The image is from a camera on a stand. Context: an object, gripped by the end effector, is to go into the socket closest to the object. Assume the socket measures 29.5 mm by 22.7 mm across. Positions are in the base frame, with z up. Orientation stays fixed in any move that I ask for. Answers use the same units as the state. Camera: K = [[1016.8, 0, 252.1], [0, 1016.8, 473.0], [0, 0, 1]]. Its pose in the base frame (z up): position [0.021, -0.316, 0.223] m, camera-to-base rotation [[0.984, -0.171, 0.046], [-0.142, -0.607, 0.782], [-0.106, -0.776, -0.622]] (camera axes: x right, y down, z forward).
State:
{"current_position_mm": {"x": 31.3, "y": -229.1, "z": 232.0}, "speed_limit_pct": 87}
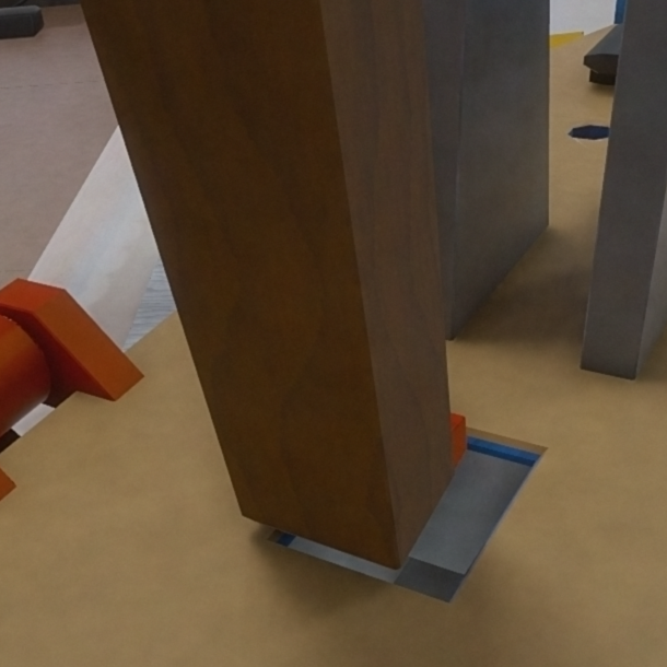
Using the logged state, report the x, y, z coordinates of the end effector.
{"x": 31.3, "y": -229.1, "z": 232.0}
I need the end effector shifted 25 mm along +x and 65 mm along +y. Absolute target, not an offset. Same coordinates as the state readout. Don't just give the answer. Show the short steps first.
Now at {"x": 31.3, "y": -229.1, "z": 232.0}
Move by {"x": 25.0, "y": 65.0, "z": 0.0}
x: 31.3 + 25.0 = 56.3
y: -229.1 + 65.0 = -164.1
z: 232.0 + 0.0 = 232.0
Answer: {"x": 56.3, "y": -164.1, "z": 232.0}
